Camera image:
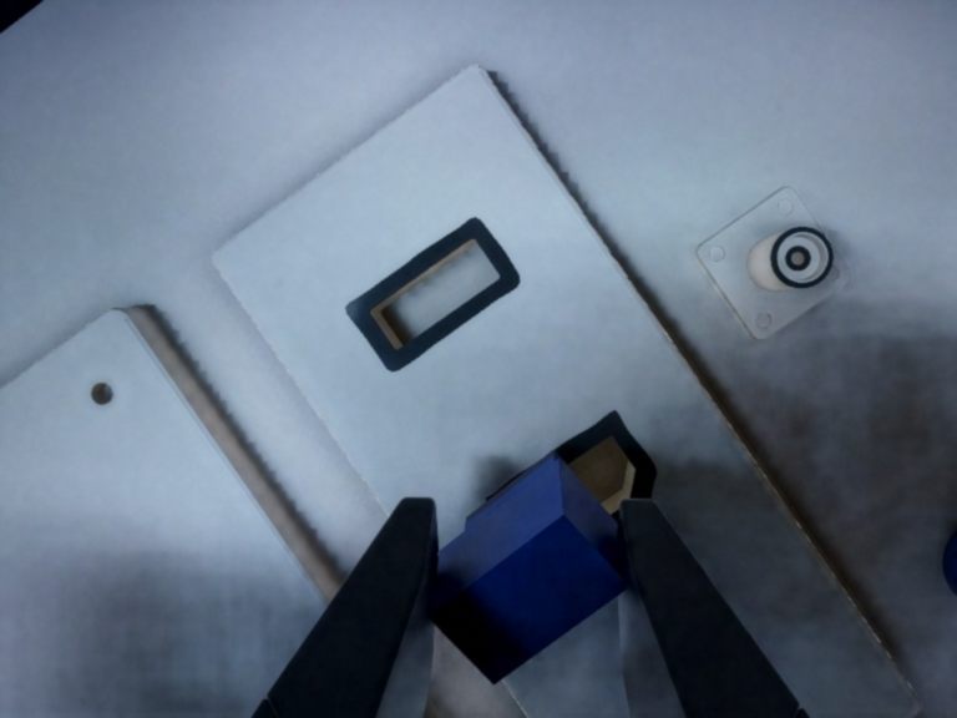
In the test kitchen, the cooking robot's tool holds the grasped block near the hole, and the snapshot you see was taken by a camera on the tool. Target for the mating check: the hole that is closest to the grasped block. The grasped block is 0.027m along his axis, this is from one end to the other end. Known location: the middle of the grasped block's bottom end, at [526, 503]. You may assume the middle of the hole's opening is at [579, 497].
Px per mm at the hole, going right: 6.7
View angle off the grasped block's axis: 25°
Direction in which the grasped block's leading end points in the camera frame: [0.05, -0.28, 0.96]
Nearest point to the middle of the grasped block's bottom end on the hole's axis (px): [580, 503]
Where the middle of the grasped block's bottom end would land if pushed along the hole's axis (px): [527, 497]

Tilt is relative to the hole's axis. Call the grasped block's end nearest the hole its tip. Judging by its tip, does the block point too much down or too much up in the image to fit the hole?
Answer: up

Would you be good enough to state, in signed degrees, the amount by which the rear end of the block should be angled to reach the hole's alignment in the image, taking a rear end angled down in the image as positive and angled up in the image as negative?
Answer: -14°

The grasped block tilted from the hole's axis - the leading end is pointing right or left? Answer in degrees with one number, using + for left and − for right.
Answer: 1

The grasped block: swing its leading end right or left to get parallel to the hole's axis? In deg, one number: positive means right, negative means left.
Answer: 1

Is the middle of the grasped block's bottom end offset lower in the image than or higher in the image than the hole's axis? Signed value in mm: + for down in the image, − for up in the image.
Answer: 0.2
